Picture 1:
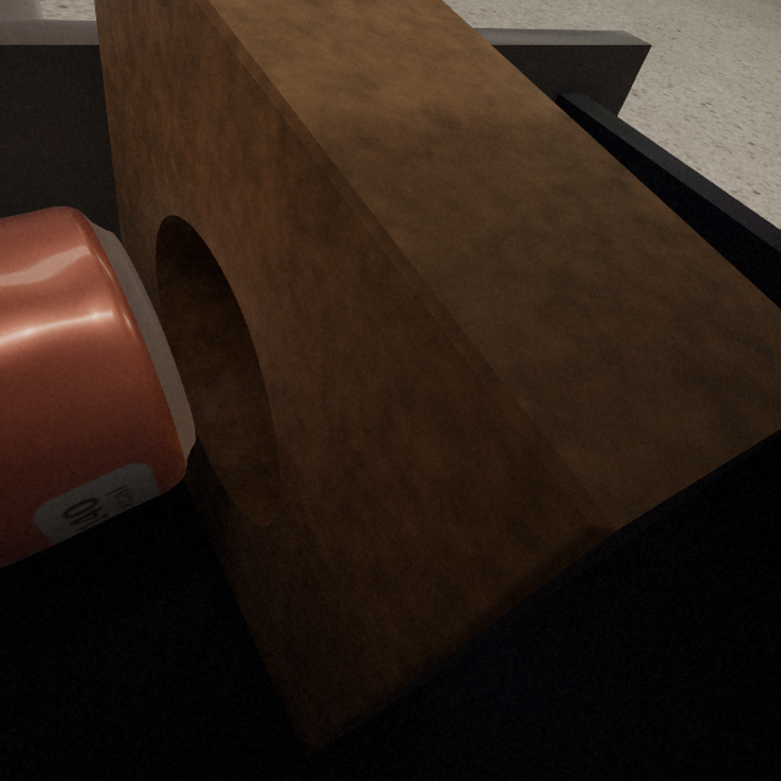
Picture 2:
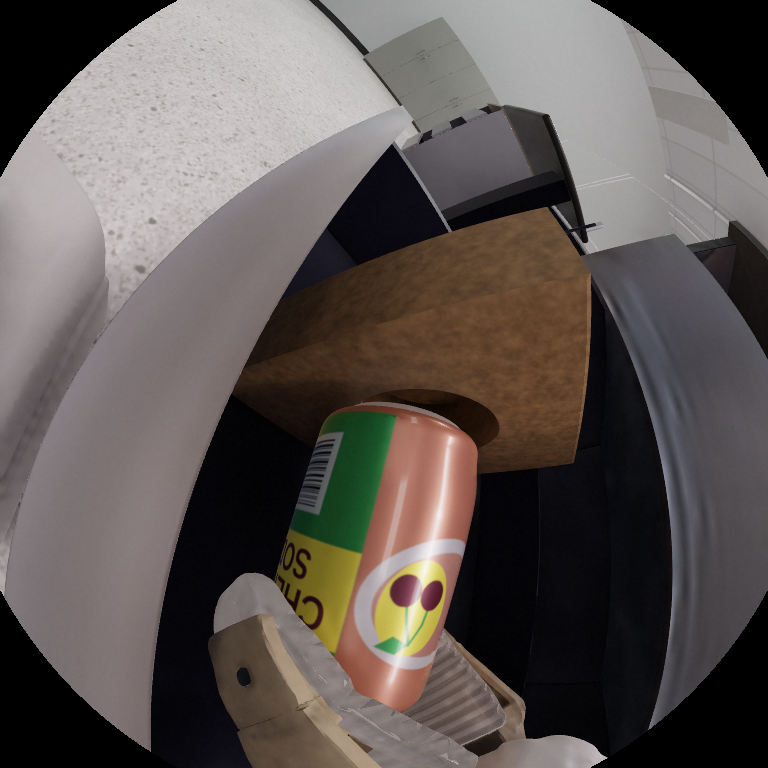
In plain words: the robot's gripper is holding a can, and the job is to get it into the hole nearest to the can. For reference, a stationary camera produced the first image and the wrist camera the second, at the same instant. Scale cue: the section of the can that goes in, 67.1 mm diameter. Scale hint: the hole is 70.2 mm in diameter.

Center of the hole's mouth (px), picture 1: (210, 375)
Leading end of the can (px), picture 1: (154, 341)
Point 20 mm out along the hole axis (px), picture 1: (115, 401)
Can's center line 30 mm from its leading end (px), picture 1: (11, 388)
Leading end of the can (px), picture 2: (404, 429)
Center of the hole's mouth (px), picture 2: (425, 429)
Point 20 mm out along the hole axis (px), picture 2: (421, 469)
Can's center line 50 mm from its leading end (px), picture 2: (375, 546)
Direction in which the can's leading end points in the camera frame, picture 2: [0.23, -0.85, 0.47]
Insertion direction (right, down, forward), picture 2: [0.14, -0.83, 0.55]
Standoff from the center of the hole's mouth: 0.72 cm
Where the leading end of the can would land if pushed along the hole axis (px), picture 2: (405, 415)
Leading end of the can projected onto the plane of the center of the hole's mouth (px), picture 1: (184, 334)
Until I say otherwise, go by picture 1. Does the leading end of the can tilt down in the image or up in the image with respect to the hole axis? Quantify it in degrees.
Up, 5°
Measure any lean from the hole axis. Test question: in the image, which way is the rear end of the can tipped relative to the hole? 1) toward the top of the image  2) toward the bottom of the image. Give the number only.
2
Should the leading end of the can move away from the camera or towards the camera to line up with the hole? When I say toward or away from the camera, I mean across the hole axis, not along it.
Towards
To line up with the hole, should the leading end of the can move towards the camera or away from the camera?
Towards
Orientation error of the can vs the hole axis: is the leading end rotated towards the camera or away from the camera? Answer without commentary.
Towards
